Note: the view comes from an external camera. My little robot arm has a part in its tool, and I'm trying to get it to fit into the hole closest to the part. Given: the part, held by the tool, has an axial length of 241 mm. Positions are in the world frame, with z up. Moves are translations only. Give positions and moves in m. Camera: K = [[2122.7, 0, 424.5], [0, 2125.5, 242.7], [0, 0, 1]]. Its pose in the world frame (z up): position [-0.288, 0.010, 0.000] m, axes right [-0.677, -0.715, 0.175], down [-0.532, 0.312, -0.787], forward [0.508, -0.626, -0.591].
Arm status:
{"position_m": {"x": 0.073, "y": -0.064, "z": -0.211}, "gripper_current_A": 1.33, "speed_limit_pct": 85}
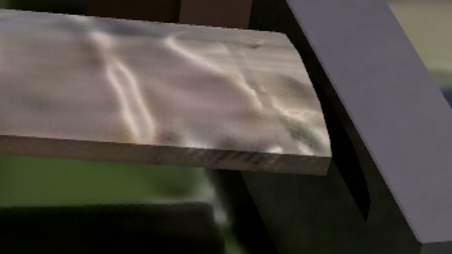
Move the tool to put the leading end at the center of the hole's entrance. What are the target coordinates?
{"x": 0.063, "y": -0.064, "z": -0.215}
